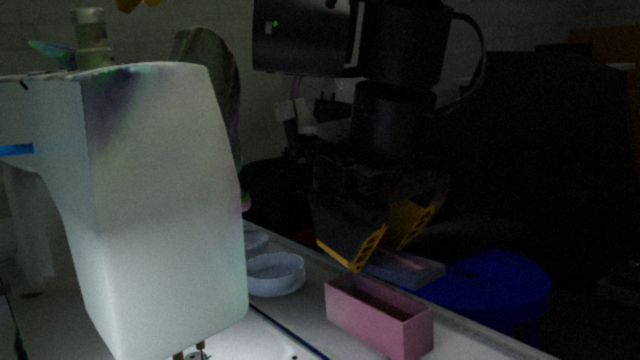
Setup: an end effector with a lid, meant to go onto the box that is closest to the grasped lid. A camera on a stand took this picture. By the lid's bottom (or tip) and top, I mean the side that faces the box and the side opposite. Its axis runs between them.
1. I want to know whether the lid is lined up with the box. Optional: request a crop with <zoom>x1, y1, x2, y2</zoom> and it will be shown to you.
<zoom>240, 120, 480, 360</zoom>
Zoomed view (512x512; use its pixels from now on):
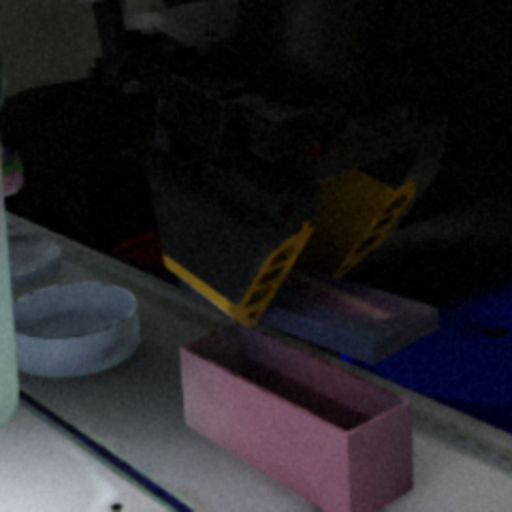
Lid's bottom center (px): (301, 309)
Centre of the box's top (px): (287, 372)
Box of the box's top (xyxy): [177, 320, 414, 436]
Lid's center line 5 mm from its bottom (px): (300, 296)
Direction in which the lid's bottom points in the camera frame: [0.08, 0.97, 0.24]
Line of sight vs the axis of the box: 62°
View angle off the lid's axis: 66°
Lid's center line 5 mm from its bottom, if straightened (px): (300, 296)
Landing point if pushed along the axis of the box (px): (304, 367)
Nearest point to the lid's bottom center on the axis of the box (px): (284, 313)
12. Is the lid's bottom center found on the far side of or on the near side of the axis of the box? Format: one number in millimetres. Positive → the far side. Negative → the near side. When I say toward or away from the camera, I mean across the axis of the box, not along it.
2.9
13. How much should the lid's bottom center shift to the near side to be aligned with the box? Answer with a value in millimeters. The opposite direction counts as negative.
2.9
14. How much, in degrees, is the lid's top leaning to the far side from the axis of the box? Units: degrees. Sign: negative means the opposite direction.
1
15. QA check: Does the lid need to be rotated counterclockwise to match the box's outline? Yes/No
No
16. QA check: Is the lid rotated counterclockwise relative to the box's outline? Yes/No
Yes
